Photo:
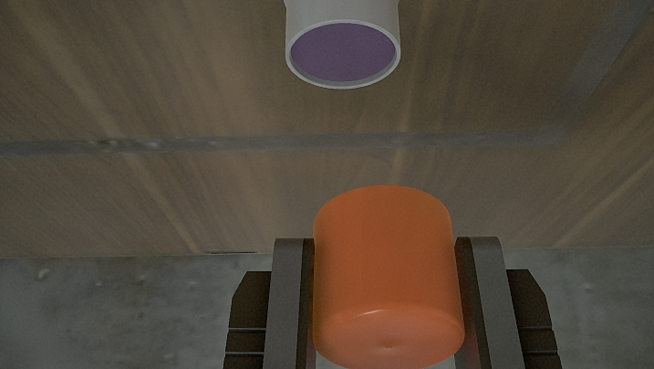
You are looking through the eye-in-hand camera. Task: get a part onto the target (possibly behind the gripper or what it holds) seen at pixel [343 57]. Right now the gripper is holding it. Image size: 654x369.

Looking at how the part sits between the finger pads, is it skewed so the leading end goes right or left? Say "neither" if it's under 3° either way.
neither
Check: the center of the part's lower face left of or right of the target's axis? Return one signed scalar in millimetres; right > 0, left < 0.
7
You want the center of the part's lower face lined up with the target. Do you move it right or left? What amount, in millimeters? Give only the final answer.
7 mm left
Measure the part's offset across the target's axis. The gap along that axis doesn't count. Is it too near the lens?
No
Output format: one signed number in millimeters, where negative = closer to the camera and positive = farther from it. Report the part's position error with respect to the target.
7
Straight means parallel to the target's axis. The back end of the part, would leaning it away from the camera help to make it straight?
Yes
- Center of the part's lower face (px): [381, 226]
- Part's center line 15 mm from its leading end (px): [385, 294]
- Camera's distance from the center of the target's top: 13.0 cm
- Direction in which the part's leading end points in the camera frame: [-0.01, -0.76, 0.65]
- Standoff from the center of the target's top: 36 mm
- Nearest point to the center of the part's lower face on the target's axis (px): [346, 216]
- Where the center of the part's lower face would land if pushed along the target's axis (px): [374, 73]
